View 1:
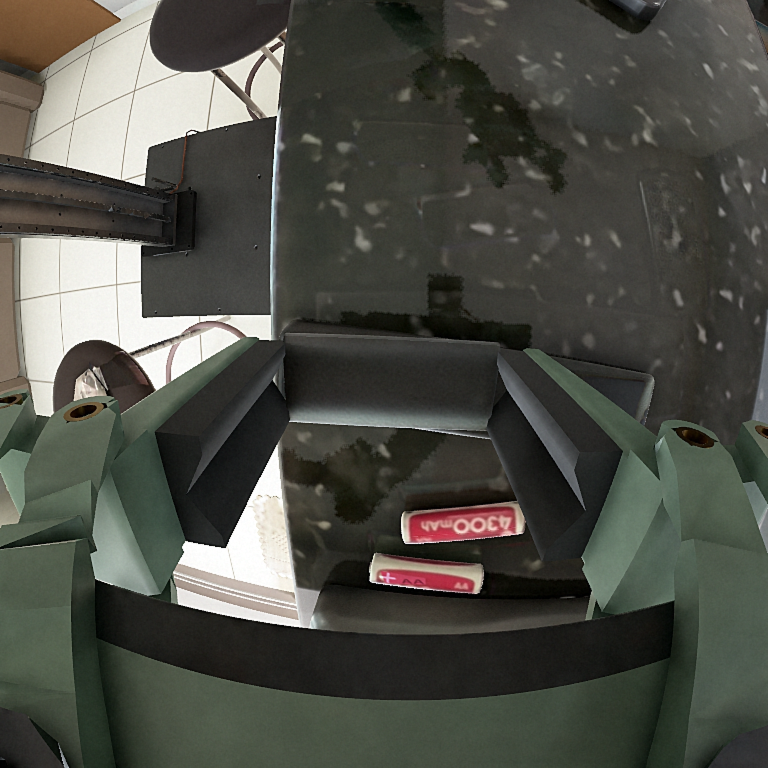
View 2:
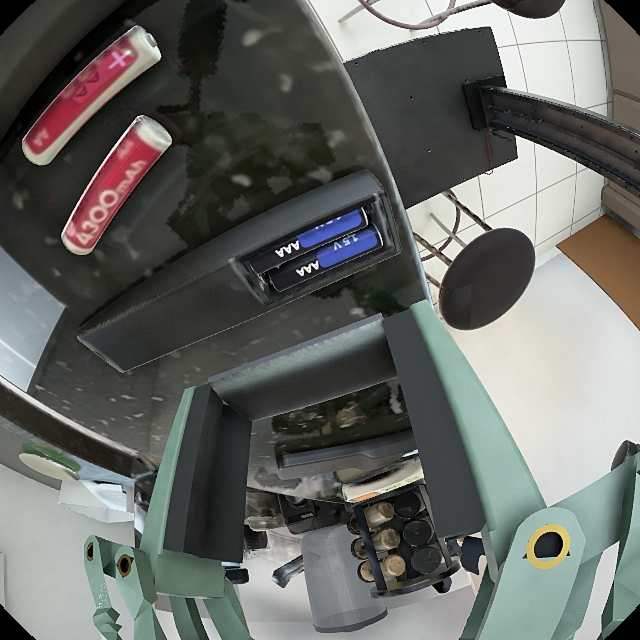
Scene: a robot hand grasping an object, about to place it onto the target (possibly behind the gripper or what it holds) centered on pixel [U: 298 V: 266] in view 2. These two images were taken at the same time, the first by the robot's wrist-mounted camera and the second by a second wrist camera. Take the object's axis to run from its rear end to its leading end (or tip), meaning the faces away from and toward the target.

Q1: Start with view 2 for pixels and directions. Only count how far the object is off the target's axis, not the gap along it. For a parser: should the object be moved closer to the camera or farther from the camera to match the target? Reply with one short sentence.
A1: It should be moved closer to the camera.
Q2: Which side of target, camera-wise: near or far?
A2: Far.
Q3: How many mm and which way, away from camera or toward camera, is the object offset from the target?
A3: 11.8 mm away from the camera.
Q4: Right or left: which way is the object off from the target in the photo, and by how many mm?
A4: Left, 6.4 mm
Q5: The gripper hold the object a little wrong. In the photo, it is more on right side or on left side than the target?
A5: Left side
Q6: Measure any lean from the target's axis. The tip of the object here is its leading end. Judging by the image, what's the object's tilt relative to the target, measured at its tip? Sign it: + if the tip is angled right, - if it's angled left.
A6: 9°
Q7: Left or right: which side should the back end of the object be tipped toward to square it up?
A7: Right
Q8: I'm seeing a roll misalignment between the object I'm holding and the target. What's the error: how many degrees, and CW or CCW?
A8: 4° CCW
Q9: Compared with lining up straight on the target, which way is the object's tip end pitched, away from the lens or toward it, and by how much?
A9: Away from the lens, 6°
